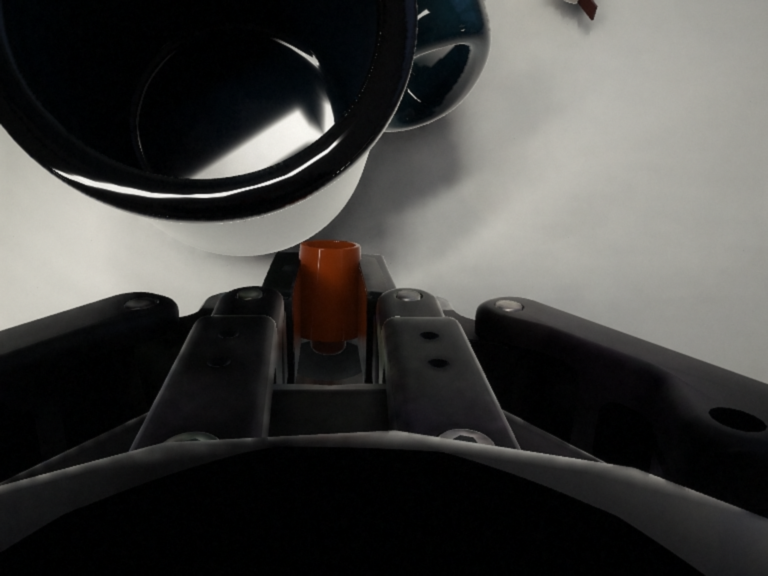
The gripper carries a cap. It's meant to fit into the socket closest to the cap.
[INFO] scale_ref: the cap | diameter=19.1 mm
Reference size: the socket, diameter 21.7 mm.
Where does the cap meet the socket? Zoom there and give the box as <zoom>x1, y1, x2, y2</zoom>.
<zoom>230, 230, 430, 430</zoom>
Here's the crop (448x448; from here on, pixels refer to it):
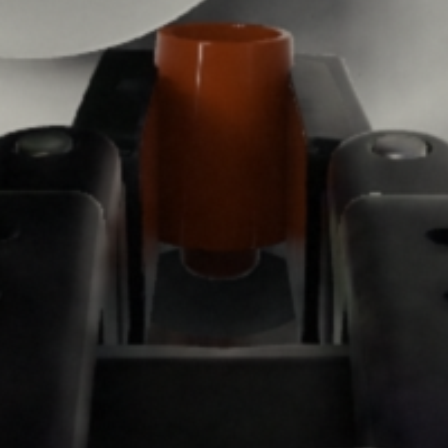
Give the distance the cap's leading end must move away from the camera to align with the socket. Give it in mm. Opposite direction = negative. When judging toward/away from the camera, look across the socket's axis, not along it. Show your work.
Leading end at (219, 269), socket at (219, 287)
Gap along the axis ≈ 1.6 mm
Pushed straight in, it lands at (219, 281)
Its miss has a component of 6.5 px away from the camera
Scale that way ≈ 4.24 px/mm
Offset = 6.5 / 4.24 = 1.5 mm
Answer: -1.5
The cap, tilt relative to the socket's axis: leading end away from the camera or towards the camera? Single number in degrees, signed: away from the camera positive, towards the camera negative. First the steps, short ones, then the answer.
Leading end at (219, 269)
20 mm back along its center line: (223, 105)
If it were straight, that would be at (224, 114)
The difference has a component of 11.5 px away from the camera
At about 3.29 px/mm, that's 11.5 / 3.29 = 3.5 mm
Its rear end leans asin(3.5 / 20) = 10° that way, so its leading end points towards the camera
Answer: -10
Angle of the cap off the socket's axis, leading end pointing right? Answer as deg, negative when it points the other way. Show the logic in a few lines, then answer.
Leading end at (219, 269)
20 mm back along its center line: (223, 105)
If it were straight, that would be at (224, 114)
The difference has a component of 1.8 px left
At about 8.81 px/mm, that's 1.8 / 8.81 = 0.2 mm
Its rear end leans asin(0.2 / 20) = 1° that way, so its leading end points right
Answer: 1
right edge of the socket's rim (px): (310, 289)
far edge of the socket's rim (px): (220, 244)
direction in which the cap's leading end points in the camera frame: [-0.04, 0.97, 0.22]
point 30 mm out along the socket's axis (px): (227, 47)
